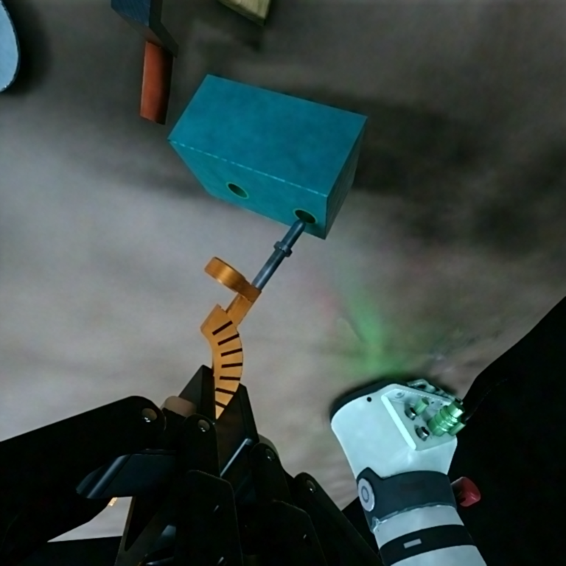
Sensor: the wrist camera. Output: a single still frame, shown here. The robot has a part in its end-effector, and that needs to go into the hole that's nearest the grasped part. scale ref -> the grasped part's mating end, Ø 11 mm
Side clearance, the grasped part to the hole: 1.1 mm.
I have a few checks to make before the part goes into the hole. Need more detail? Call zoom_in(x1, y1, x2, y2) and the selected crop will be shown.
zoom_in(250, 190, 350, 290)
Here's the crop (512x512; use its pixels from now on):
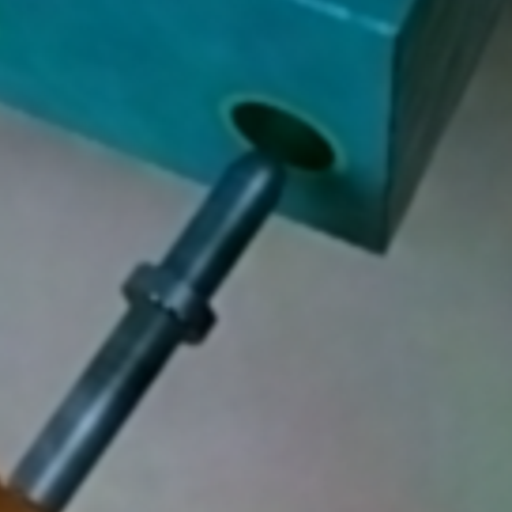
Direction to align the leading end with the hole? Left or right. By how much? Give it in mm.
0 mm
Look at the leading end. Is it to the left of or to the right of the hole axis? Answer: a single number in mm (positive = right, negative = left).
0
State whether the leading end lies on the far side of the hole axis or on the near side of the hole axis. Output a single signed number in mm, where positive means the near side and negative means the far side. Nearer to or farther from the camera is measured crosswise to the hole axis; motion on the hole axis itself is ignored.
0
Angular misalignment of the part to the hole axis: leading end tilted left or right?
right
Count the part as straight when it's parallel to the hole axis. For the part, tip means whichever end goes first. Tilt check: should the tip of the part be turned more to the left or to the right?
left
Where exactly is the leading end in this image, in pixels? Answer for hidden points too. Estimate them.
x=268, y=162
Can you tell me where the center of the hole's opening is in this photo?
x=282, y=137
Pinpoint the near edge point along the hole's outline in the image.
x=293, y=114
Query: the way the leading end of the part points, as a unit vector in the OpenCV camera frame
[0.56, -0.81, 0.14]
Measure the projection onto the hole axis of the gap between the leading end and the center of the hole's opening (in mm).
3 mm
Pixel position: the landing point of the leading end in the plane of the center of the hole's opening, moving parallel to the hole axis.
x=281, y=137
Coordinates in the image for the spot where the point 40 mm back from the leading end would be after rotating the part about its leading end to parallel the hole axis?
x=111, y=476
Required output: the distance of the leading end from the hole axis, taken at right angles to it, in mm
0 mm
